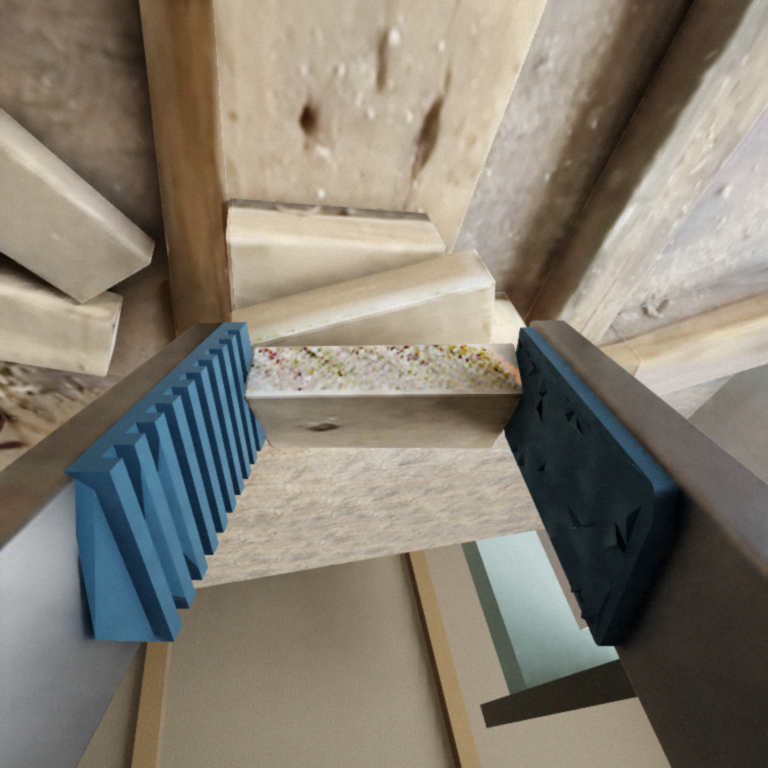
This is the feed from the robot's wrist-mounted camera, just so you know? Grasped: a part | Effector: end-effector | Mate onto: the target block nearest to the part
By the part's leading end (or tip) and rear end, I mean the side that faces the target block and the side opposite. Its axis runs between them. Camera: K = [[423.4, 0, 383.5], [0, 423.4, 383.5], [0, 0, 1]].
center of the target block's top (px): (373, 354)
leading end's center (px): (380, 377)
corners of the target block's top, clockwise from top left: (229, 351), (497, 276), (493, 356), (274, 417)
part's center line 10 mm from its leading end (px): (379, 423)
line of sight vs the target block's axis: 47°
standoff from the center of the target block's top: 7.5 mm
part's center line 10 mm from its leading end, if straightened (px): (391, 417)
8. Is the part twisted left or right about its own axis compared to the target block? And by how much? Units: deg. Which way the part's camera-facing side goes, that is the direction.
right, 7°
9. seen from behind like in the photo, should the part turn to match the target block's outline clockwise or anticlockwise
anticlockwise
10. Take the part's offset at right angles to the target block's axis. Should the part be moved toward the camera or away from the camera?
away from the camera
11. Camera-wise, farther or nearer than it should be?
Nearer
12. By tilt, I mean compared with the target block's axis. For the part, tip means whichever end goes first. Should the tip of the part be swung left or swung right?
It should be swung left.
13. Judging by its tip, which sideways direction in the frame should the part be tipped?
Left
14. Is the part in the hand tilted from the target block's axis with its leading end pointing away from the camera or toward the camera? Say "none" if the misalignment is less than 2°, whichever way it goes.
toward
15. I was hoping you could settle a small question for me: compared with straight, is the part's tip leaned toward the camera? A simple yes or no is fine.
Yes
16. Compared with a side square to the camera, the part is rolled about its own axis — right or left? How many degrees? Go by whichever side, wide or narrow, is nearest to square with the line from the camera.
left, 3°
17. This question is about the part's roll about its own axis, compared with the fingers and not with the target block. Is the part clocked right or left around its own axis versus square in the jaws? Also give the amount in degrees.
left, 1°
